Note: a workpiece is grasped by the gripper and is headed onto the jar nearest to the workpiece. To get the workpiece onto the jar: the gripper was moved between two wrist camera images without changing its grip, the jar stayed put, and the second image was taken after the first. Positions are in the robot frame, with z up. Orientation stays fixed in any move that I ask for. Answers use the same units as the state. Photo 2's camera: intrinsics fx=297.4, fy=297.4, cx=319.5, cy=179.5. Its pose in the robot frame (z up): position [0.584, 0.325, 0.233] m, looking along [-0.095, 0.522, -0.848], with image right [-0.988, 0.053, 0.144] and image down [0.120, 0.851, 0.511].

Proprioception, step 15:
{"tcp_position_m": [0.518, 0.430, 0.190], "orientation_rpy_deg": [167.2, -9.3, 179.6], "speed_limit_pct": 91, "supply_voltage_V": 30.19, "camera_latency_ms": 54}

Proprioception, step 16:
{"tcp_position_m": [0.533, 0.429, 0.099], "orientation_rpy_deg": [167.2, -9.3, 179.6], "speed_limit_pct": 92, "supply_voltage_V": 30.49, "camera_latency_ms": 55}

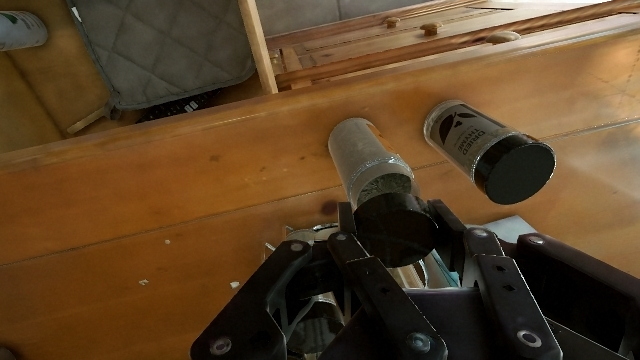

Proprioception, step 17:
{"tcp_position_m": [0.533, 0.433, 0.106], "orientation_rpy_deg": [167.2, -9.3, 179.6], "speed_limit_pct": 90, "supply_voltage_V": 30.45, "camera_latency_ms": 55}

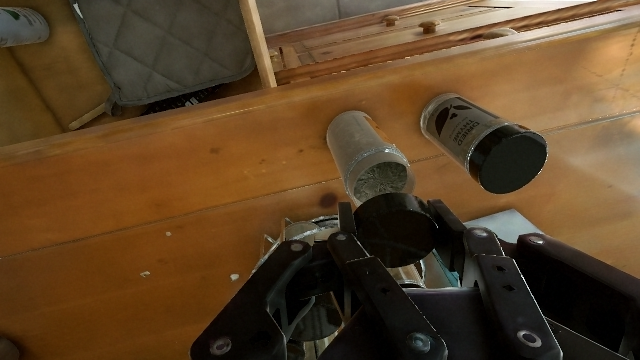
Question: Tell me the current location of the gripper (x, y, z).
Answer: [0.533, 0.433, 0.106]
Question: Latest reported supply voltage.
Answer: 30.45 V
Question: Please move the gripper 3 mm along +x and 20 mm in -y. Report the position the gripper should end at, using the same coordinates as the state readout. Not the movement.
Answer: [0.536, 0.413, 0.106]
